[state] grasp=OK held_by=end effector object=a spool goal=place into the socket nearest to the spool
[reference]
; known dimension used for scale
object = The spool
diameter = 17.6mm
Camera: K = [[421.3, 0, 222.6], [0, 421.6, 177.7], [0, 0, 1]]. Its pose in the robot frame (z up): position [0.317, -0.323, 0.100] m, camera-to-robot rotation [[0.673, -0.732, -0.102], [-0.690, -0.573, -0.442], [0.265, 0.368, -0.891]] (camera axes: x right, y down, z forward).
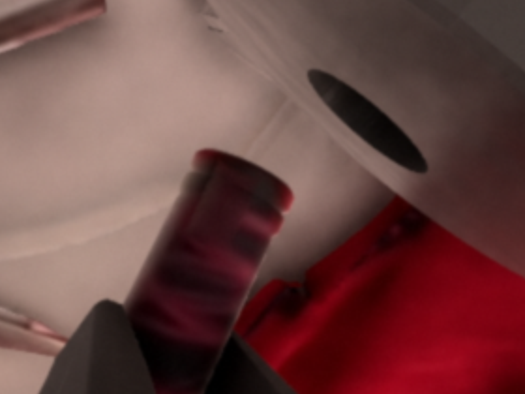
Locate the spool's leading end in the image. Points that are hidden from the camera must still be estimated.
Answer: (246, 171)

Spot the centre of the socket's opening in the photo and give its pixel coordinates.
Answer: (363, 122)

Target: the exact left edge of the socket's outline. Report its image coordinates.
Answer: (307, 71)

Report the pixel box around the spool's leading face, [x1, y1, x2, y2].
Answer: [197, 144, 297, 195]

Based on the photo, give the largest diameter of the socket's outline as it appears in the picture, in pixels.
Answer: 156

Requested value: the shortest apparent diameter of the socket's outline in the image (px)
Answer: 34

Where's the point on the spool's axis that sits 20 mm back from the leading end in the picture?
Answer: (192, 285)

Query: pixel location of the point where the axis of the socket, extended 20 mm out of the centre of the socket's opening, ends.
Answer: (264, 227)

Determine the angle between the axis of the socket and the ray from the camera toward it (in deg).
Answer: 78

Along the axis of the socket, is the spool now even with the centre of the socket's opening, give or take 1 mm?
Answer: No

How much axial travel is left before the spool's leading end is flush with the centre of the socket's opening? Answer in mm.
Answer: 16 mm

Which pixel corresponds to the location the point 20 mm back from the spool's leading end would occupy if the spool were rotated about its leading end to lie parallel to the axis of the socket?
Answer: (165, 259)

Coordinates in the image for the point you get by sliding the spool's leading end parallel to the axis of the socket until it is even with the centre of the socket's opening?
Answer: (316, 95)

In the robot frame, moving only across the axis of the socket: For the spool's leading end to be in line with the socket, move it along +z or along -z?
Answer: +z

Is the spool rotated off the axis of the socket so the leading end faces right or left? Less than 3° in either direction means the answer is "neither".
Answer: Left

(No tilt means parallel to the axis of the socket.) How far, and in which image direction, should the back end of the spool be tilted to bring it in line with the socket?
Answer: 18° to the left

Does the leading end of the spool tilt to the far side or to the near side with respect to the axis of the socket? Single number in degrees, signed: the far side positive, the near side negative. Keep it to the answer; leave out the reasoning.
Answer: 14

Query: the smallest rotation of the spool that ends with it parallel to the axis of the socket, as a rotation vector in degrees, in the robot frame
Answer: [0, -21, -9]

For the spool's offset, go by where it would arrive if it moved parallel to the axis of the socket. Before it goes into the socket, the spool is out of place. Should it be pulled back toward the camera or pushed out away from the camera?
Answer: Pulled back

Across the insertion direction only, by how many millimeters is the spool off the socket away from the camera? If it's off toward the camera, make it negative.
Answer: +8 mm

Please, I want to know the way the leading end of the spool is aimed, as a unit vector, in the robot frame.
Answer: [0.93, 0.15, -0.35]
